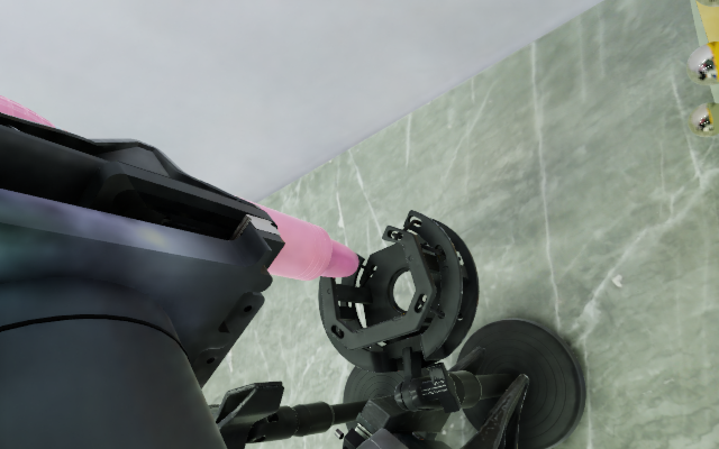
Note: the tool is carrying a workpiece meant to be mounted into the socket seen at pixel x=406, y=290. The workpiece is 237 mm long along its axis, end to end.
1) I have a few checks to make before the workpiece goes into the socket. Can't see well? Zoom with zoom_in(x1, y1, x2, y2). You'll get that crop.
zoom_in(270, 180, 470, 380)
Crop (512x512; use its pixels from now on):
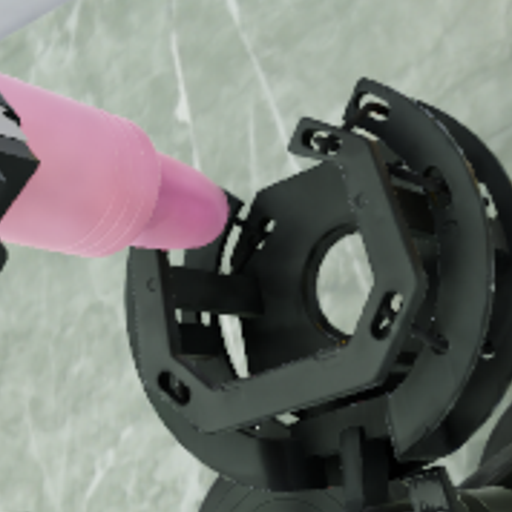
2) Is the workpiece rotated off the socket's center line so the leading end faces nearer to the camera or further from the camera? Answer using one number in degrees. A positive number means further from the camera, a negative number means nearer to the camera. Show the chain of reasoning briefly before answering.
Leading end at (203, 214)
30 mm back along its center line: (122, 192)
If it were straight, that would be at (123, 193)
The difference has a component of 0.8 px further from the camera
At about 3.27 px/mm, that's 0.8 / 3.27 = 0.2 mm
Its back end leans asin(0.2 / 30) = 0° that way
Final answer: 0
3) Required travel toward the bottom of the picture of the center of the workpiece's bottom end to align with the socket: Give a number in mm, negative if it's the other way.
8.5
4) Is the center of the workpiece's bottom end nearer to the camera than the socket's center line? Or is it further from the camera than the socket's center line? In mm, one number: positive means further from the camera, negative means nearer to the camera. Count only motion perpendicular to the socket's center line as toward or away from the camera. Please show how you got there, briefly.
Leading end at (203, 214), socket at (351, 283)
Gap along the axis ≈ 45.4 mm
Pushed straight in, it lands at (303, 239)
Its miss has a component of 56.5 px further from the camera
Scale that way ≈ 3.15 px/mm
Offset = 56.5 / 3.15 = 17.9 mm
Final answer: 17.9
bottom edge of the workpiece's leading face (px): (195, 247)
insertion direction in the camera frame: [0.59, 0.22, 0.78]
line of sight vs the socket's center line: 31 degrees
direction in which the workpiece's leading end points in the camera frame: [0.59, 0.23, 0.77]
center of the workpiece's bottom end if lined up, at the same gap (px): (253, 262)
